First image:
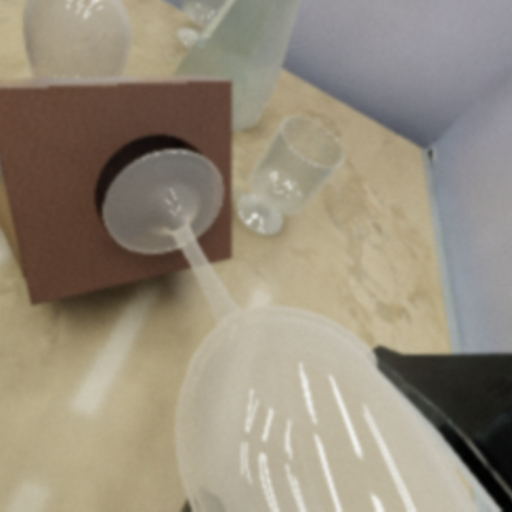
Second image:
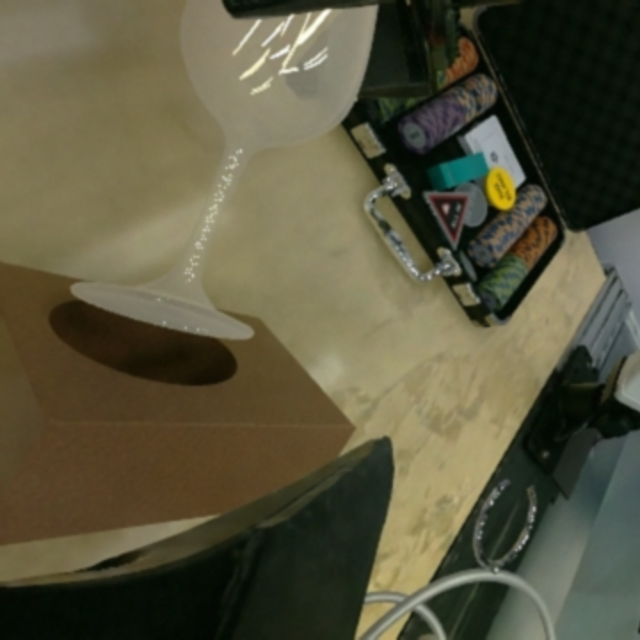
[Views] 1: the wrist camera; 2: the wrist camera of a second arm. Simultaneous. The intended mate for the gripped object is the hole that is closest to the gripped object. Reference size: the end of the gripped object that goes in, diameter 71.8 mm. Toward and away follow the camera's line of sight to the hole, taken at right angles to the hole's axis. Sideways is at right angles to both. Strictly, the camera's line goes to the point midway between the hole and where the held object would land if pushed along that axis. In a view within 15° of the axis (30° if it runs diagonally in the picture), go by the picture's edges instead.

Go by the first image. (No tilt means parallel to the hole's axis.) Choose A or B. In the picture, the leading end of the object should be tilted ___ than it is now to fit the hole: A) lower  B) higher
A
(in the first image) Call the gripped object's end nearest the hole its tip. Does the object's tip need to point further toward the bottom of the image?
Yes
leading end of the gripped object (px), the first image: (165, 203)
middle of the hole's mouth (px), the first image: (158, 195)
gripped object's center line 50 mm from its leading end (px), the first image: (196, 257)
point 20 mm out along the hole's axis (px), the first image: (168, 205)
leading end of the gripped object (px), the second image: (169, 315)
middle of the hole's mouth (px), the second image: (153, 341)
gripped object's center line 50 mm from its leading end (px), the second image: (209, 221)
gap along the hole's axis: 15.2 mm
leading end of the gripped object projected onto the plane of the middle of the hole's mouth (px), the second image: (153, 341)
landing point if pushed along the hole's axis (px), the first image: (158, 195)
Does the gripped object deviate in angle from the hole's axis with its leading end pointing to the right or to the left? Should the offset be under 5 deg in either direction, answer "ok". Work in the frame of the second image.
right
